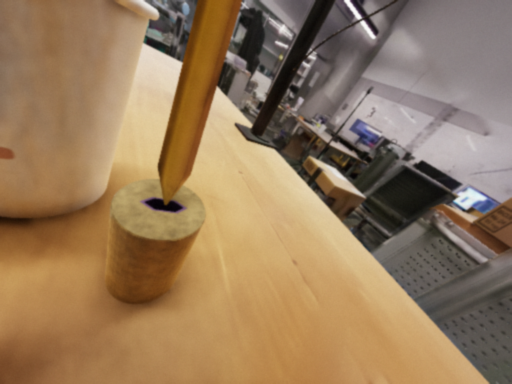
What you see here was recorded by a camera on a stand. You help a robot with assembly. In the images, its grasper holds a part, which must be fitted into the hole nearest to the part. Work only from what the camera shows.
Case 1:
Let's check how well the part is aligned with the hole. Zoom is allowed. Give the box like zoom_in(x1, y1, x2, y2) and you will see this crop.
zoom_in(60, 90, 220, 250)
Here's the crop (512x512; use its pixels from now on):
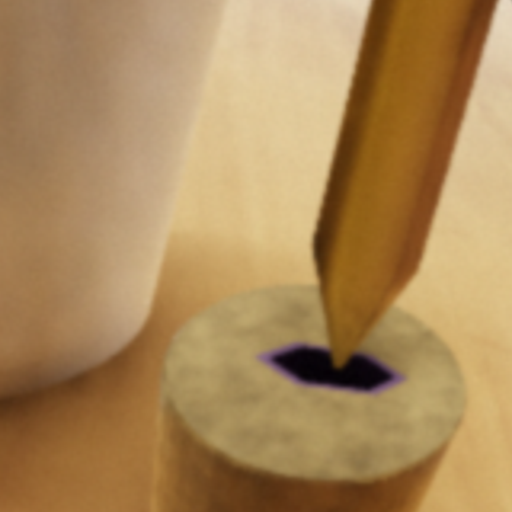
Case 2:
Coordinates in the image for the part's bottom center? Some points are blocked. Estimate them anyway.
(337, 367)
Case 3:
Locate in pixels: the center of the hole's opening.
(335, 368)
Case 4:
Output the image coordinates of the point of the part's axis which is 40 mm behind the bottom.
(422, 55)
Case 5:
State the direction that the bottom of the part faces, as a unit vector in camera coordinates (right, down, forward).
[-0.36, 0.90, 0.24]
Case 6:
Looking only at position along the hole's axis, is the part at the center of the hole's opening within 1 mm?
Yes
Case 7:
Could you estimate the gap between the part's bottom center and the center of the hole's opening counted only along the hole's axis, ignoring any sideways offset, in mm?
0 mm
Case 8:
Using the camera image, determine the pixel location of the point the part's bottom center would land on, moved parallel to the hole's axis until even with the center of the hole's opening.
(336, 370)
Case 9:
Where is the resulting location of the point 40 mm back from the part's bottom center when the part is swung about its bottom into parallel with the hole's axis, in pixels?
(425, 73)
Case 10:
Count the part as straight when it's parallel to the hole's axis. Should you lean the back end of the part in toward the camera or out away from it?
toward
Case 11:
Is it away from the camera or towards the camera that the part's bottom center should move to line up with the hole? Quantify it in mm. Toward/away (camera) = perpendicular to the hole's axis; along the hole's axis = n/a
0 mm
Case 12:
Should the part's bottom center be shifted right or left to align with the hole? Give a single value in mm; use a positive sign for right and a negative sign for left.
0
